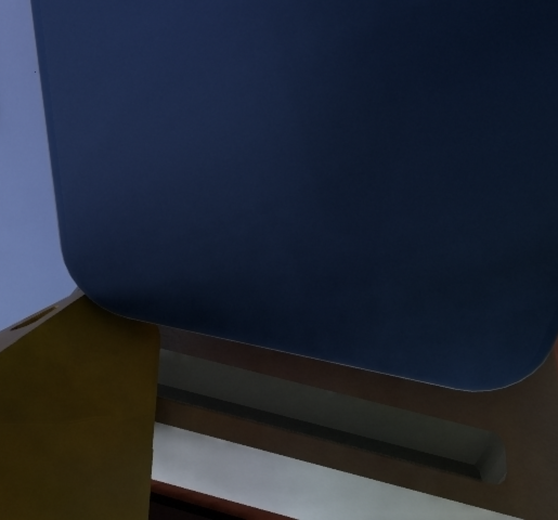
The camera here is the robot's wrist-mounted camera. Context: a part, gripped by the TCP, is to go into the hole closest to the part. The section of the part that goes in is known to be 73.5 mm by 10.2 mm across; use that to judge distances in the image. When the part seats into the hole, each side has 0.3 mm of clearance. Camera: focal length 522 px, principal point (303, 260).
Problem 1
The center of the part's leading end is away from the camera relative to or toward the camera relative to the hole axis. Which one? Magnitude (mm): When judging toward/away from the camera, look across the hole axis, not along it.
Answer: 3.0 mm toward
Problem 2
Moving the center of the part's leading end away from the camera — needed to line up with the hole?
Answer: yes
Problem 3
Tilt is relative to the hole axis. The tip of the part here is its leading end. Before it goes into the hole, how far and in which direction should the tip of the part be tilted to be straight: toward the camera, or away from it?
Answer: 12° away from the camera
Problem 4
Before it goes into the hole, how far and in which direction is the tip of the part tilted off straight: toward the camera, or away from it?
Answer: 12° toward the camera
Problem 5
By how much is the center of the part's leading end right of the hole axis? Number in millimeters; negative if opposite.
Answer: -6.1
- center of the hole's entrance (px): (313, 410)
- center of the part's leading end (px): (291, 339)
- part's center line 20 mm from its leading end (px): (306, 228)
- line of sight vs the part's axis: 52 deg
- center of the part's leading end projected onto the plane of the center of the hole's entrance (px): (279, 418)
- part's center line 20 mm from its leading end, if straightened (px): (305, 245)
